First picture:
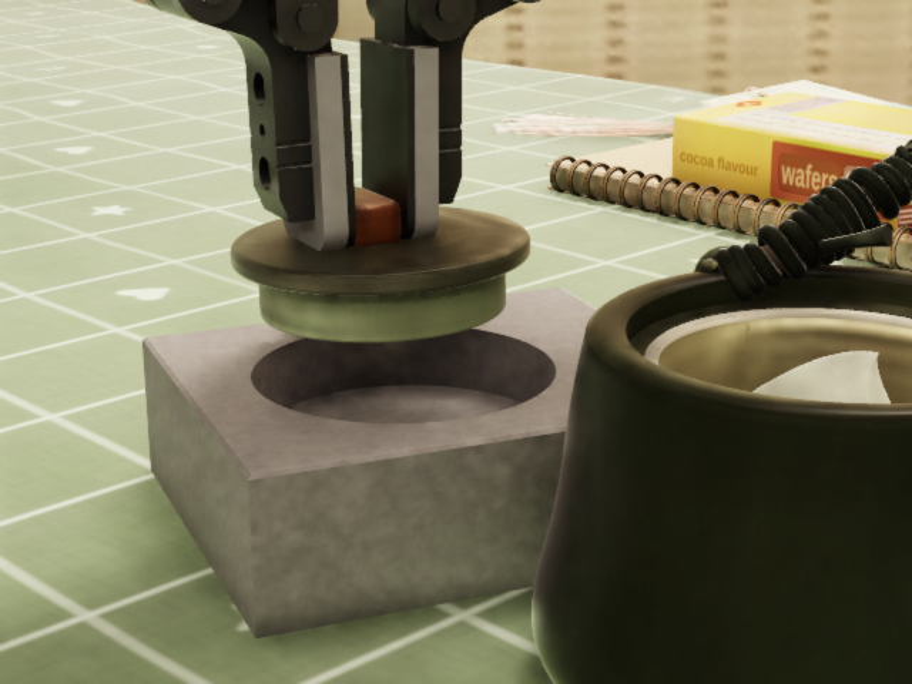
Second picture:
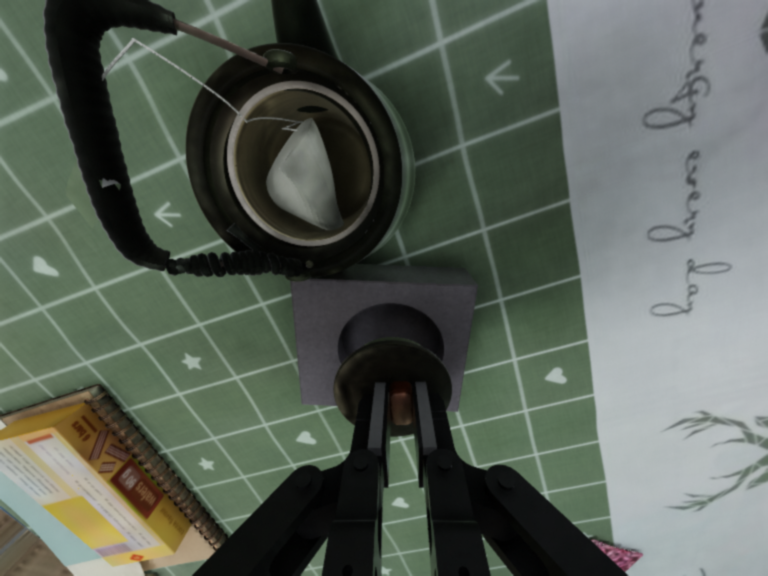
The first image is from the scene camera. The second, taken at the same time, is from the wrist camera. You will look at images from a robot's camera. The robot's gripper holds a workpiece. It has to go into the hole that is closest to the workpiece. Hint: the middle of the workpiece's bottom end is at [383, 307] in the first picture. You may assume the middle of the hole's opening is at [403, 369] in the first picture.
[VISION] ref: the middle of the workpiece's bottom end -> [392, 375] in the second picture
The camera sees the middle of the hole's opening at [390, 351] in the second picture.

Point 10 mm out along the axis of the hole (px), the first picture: [402, 321]
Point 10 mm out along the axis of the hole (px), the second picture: [390, 362]
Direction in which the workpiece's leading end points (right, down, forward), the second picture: [0.02, -0.38, 0.92]
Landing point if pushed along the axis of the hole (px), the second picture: [392, 363]
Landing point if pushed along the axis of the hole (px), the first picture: [384, 359]
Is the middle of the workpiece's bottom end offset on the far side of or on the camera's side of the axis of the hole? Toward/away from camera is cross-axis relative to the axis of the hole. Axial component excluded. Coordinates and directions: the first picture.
Far side
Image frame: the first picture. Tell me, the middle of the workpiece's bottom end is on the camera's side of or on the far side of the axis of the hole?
Far side
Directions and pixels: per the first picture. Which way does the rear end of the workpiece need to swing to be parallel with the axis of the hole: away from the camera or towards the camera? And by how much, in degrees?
Towards, 1°
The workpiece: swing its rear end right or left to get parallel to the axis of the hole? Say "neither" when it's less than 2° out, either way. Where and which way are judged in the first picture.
neither
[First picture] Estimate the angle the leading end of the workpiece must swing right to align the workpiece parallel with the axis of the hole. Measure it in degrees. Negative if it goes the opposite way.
-1
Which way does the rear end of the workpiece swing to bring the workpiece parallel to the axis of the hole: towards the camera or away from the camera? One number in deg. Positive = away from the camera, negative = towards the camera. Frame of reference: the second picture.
-1
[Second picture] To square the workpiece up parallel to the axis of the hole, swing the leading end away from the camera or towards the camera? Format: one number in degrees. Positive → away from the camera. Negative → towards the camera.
1
